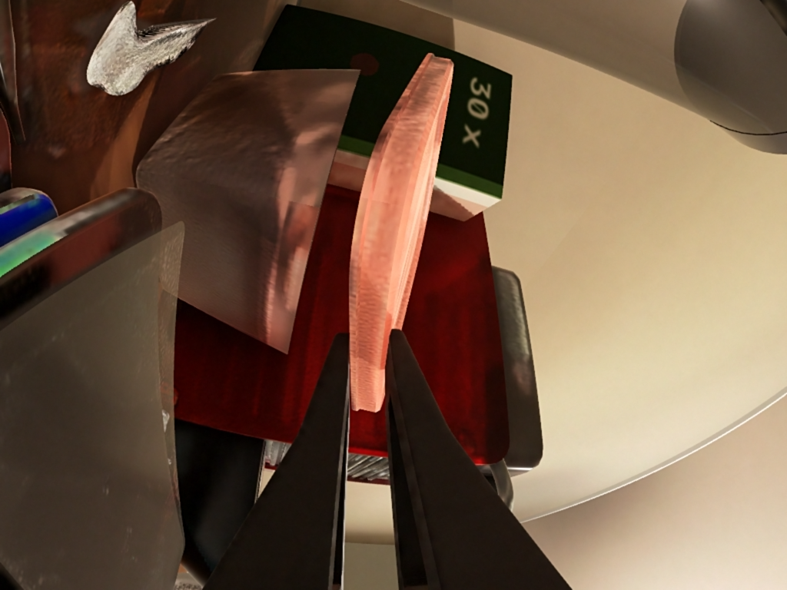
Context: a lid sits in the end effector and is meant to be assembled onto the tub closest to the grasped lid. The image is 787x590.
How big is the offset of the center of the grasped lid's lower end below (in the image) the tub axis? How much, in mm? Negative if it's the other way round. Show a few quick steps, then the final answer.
Leading end at (394, 226), tub at (320, 209)
Gap along the axis ≈ 26.2 mm
Pushed straight on, it lands at (320, 207)
Its miss has a component of 1.6 px up in the image
Scale that way ≈ 2.67 px/mm
Offset = 1.6 / 2.67 = 0.6 mm
Answer: -0.6

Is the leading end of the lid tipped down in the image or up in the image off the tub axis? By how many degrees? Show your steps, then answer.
Leading end at (394, 226)
10 mm back along its center line: (422, 232)
If it were straight, that would be at (421, 233)
The difference has a component of 1.7 px up in the image
At about 2.85 px/mm, that's 1.7 / 2.85 = 0.6 mm
Its tail end leans asin(0.6 / 10) = 3° that way, so its leading end points down in the image
Answer: down, 3 deg

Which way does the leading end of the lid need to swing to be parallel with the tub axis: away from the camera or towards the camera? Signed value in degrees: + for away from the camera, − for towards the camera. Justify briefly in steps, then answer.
Leading end at (394, 226)
10 mm back along its center line: (422, 232)
If it were straight, that would be at (421, 233)
The difference has a component of 2.2 px towards the camera
At about 0.76 px/mm, that's 2.2 / 0.76 = 2.9 mm
Its tail end leans asin(2.9 / 10) = 17° that way, so its leading end points away from the camera
Answer: -17

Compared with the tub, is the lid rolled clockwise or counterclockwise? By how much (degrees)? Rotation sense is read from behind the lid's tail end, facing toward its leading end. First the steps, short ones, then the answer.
Across its leading end, its midline runs from (384, 315) to (410, 80)
Matched to the tub, that would run from (385, 310) to (409, 83)
So it's rolled about 3° clockwise
Answer: clockwise, 3 deg
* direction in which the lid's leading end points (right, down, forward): [-0.97, -0.21, 0.07]
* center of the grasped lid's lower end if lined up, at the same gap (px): (381, 224)
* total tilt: 17 deg
